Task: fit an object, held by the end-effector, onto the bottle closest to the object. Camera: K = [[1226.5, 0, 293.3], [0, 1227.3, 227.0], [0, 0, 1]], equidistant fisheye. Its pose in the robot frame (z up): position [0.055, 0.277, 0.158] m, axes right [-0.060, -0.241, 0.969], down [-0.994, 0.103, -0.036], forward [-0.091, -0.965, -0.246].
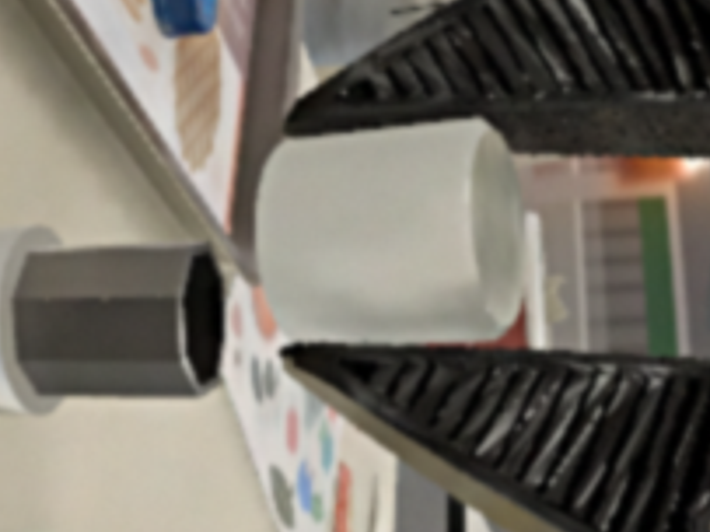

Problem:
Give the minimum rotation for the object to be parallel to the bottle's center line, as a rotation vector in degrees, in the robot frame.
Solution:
[11, -4, 0]
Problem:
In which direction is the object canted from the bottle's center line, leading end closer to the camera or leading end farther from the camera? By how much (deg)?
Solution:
farther, 11 degrees
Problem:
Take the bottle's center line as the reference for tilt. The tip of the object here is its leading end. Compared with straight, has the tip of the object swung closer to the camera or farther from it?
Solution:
farther
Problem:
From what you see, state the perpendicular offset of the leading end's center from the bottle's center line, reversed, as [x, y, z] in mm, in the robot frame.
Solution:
[-10.0, -1.9, 0.0]
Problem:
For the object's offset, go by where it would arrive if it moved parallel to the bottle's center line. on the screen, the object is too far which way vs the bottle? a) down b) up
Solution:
b
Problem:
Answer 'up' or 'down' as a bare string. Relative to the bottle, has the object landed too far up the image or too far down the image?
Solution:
up
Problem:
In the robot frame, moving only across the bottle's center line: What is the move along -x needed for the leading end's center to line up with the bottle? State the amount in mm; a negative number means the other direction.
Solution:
+10.0
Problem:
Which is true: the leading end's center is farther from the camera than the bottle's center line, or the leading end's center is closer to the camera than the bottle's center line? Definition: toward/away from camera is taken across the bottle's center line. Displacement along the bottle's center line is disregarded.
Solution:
closer
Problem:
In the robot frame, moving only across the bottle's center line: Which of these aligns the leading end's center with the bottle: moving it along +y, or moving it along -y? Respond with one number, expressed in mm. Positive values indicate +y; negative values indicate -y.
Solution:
-1.9
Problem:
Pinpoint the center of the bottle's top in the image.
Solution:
(204, 319)
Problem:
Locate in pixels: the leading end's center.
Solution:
(303, 243)
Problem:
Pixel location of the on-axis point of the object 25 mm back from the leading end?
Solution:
(489, 228)
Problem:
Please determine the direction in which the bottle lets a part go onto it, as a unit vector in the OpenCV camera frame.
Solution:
[-0.97, 0.04, 0.25]
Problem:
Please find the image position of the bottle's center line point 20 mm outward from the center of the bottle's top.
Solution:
(350, 316)
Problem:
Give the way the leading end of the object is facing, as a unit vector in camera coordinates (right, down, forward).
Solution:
[-0.90, 0.08, 0.43]
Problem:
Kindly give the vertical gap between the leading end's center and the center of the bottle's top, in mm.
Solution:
14.8 mm
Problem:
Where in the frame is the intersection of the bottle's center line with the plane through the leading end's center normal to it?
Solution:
(311, 317)
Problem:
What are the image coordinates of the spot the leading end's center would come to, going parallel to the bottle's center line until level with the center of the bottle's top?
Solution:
(195, 247)
